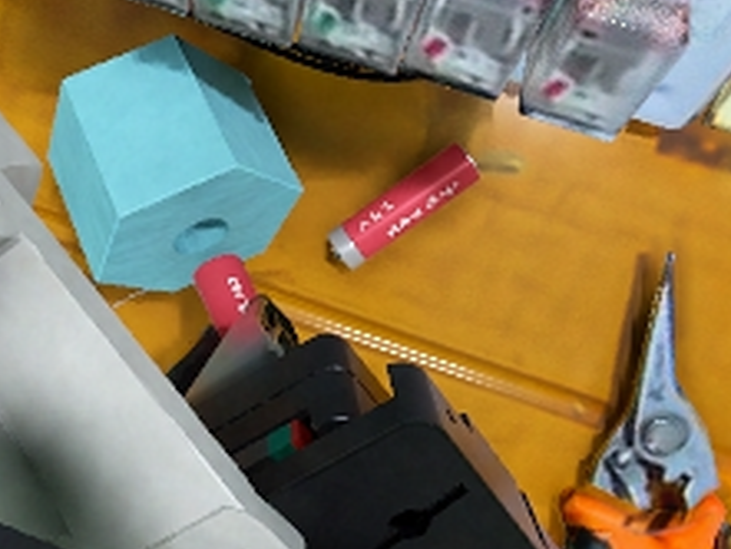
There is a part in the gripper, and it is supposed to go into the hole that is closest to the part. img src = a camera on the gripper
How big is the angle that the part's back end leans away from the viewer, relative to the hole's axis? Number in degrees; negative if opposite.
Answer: 2
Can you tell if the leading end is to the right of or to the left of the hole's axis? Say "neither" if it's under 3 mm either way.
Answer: neither
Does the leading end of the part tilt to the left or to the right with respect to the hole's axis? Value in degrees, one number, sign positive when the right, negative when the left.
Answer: -1
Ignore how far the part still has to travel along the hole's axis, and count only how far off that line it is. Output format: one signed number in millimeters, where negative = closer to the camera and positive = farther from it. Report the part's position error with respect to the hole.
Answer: 9.2
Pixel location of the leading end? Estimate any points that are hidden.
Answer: [215, 265]
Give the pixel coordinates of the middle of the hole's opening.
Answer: [201, 236]
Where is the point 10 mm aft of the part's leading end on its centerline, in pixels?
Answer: [229, 296]
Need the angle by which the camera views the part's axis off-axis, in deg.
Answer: 67 deg
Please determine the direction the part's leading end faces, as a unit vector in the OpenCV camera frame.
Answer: [-0.43, -0.85, 0.31]
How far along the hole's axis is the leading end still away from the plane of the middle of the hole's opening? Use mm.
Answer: 5.3 mm
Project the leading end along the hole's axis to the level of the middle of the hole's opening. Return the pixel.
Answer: [208, 250]
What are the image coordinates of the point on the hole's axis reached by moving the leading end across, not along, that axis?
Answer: [208, 252]
